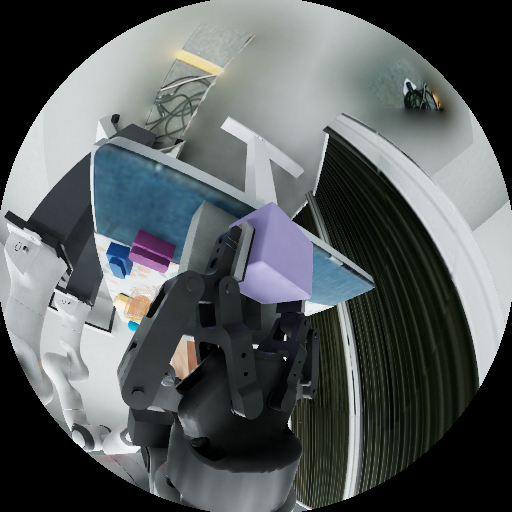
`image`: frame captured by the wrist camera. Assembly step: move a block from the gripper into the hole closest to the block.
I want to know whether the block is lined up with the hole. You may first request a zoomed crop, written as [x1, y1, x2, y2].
[130, 140, 330, 340]
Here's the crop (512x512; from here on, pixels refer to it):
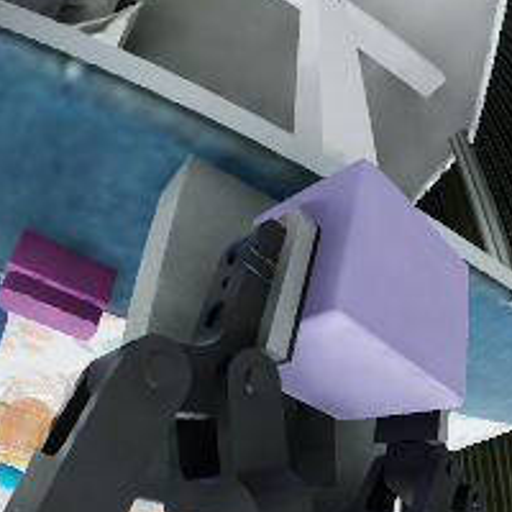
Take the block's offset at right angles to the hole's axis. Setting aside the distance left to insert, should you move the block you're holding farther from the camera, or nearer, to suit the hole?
Nearer
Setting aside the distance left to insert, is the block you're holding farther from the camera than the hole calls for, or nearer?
Farther
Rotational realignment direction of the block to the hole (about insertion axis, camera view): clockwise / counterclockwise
counterclockwise
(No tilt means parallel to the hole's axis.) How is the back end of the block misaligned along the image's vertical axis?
Tilted down
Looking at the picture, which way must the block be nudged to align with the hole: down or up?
Down
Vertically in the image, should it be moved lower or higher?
Lower
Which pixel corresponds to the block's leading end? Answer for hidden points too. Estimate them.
(297, 323)
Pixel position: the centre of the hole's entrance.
(270, 406)
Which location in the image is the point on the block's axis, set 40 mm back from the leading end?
(403, 291)
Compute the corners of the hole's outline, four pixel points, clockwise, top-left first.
(202, 314), (332, 364), (336, 489), (185, 463)
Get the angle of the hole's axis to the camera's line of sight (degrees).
39°
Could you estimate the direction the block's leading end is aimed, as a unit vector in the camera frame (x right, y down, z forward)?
[-0.72, 0.25, 0.65]
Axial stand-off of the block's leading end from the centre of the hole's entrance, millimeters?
21.2 mm
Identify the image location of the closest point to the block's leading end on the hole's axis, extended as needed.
(311, 387)
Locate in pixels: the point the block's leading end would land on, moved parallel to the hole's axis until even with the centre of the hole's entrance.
(259, 348)
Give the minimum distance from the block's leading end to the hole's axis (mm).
21.0 mm
